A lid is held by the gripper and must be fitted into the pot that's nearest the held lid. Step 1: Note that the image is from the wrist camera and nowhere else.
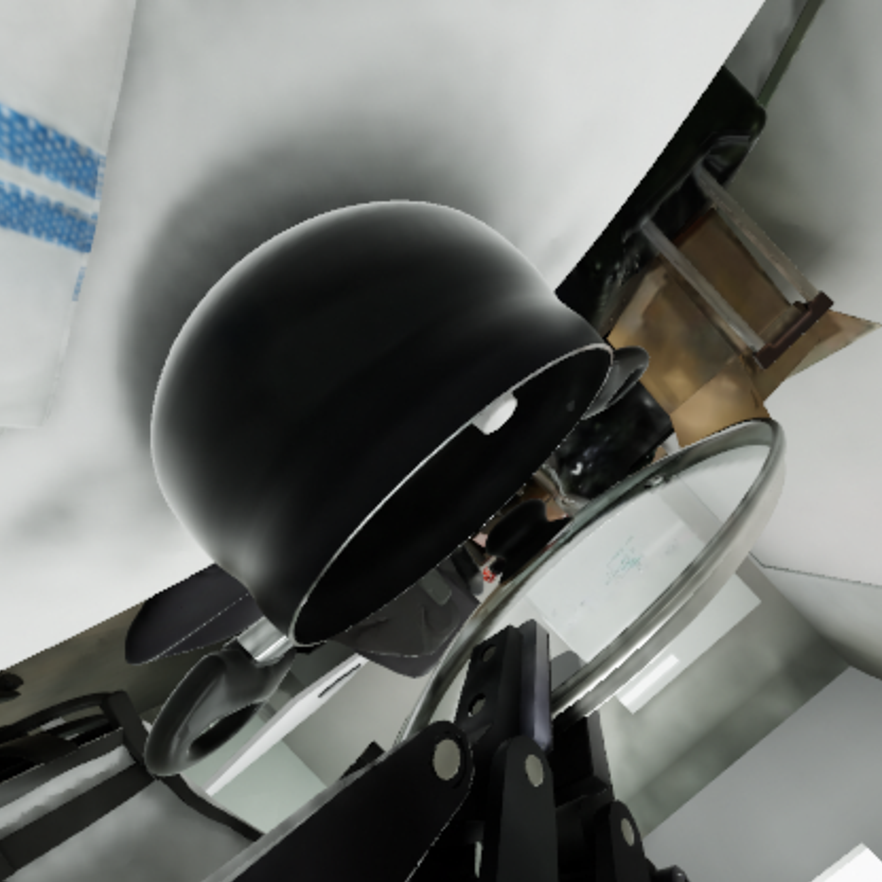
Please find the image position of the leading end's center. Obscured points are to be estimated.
x=504, y=515

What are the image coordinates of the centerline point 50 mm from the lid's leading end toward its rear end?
x=561, y=577

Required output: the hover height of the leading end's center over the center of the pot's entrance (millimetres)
21.1 mm

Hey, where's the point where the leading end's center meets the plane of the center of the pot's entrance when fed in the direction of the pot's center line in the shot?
x=480, y=490
